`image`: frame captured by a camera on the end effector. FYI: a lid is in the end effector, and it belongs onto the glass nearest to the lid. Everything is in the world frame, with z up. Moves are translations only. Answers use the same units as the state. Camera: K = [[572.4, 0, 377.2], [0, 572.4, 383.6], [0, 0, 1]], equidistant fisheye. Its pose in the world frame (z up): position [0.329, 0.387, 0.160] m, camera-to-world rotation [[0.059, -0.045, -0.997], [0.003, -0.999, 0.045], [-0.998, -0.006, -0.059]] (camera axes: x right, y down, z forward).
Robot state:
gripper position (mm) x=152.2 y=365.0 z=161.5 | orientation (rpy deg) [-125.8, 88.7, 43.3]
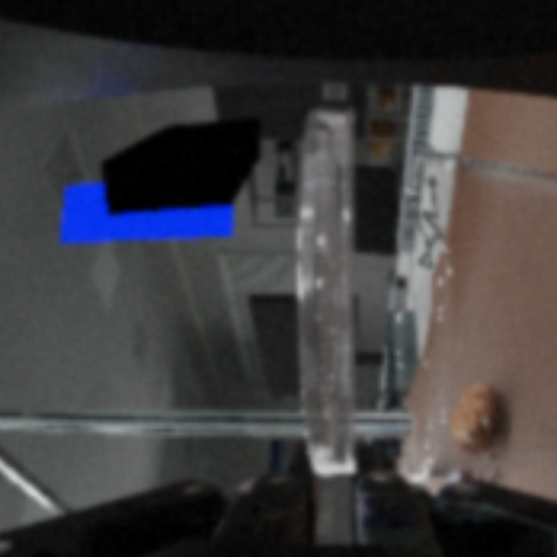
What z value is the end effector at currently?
161.5 mm
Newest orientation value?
[-125.8, 88.7, 43.3]
